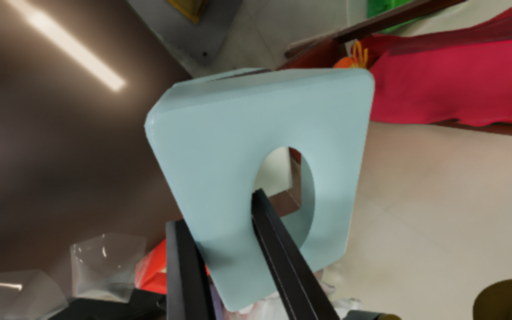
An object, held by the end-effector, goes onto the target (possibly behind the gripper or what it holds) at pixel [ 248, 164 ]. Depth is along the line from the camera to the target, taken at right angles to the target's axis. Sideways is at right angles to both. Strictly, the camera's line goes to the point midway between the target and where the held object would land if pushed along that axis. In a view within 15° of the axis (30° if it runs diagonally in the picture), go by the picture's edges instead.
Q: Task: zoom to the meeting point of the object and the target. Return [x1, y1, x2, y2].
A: [90, 10, 350, 270]
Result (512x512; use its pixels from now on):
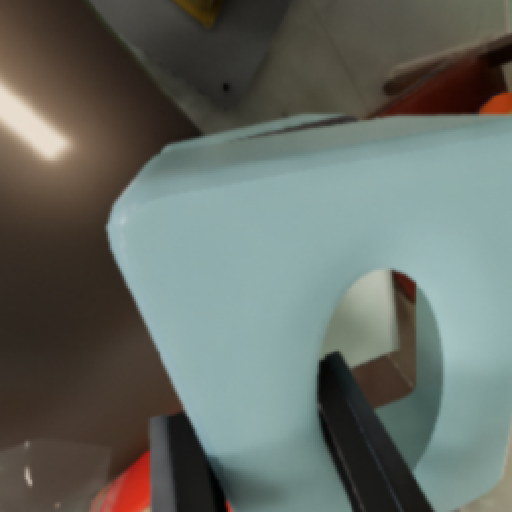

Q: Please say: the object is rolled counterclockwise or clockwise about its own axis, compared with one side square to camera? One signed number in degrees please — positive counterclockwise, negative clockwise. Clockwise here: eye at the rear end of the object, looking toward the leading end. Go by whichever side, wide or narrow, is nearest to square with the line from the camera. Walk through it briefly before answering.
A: Across its leading end, its midline runs from (203, 346) to (418, 282)
Square to the camera, that would run from (226, 380) to (411, 245)
So it's rolled about 23° clockwise
=> -23

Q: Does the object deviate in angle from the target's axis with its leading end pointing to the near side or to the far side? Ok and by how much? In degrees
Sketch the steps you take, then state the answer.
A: If it were straight, the object would be seen about 33° from end-on
It's seen about 33° from end-on
Its rear end leans 33 - 33 = 0°
=> 0 degrees

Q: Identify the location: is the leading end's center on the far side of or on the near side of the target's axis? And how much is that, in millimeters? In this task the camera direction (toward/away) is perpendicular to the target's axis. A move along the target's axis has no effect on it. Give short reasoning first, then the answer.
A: Leading end at (320, 312), target at (311, 303)
Gap along the axis ≈ 3.8 mm
Pushed straight on, it lands at (317, 308)
Its miss has a component of 7.8 px to the far side
Scale that way ≈ 1.7 px/mm
Offset = 7.8 / 1.7 = 4.6 mm
=> Far side, 4.6 mm

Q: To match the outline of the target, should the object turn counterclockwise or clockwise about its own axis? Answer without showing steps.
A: Counterclockwise

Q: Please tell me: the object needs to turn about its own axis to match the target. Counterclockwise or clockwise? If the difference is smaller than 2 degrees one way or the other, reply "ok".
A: Counterclockwise
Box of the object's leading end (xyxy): [131, 112, 419, 461]
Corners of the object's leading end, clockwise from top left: (131, 156), (418, 112), (419, 393), (247, 461)
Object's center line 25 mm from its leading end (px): (339, 337)
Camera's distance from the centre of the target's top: 16.2 cm
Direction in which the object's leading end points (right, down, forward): [-0.34, -0.39, 0.86]
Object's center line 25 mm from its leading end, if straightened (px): (339, 338)
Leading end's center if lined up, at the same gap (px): (313, 307)
